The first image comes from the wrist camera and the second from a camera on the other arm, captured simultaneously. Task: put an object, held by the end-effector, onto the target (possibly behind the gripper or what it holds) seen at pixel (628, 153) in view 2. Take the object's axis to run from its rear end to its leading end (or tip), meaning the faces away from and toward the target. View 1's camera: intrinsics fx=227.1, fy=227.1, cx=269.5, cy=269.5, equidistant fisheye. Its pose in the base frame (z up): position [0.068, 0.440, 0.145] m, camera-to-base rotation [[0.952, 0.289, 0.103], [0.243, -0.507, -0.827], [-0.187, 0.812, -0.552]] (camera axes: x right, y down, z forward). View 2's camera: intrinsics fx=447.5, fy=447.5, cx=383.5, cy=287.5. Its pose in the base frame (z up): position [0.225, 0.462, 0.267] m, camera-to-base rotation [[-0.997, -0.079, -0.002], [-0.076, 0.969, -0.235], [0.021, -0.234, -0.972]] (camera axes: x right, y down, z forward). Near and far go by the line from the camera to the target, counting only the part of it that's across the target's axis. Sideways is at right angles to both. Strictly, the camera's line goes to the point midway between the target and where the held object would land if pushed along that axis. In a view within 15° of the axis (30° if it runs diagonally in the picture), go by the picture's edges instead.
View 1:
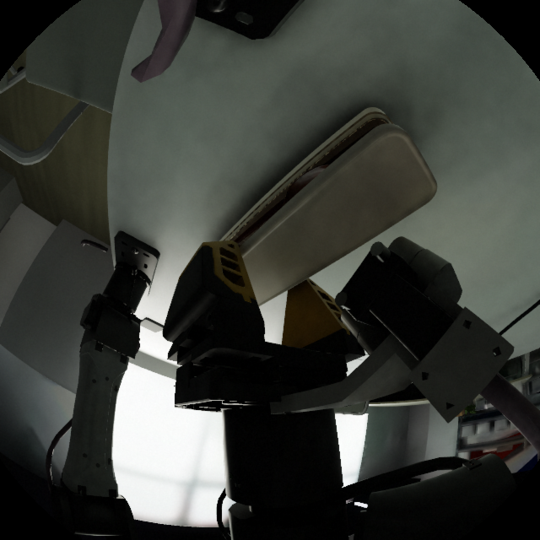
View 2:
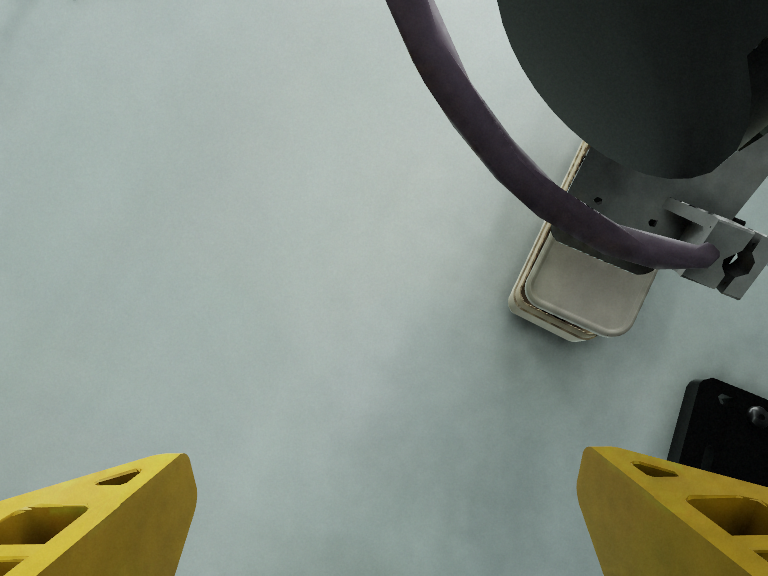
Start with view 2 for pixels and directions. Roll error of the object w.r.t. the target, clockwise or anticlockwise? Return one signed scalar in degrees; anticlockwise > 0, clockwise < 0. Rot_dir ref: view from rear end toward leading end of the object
-1

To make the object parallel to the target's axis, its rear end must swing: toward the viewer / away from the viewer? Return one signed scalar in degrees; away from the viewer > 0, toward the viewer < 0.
10

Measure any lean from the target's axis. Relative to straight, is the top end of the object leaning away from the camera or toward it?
It leans 10 degrees toward the camera.
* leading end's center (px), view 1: (268, 265)
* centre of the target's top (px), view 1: (275, 236)
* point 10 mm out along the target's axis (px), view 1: (273, 246)
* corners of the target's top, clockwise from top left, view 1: (195, 272), (379, 109), (427, 177), (232, 292)
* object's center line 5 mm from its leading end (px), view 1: (268, 271)
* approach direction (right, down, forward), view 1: [0.19, -0.81, 0.55]
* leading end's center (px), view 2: (659, 127)
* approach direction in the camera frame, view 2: [-0.02, 0.23, 0.97]
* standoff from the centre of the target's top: 30 mm
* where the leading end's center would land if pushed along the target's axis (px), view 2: (629, 156)
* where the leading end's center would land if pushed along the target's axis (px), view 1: (275, 235)
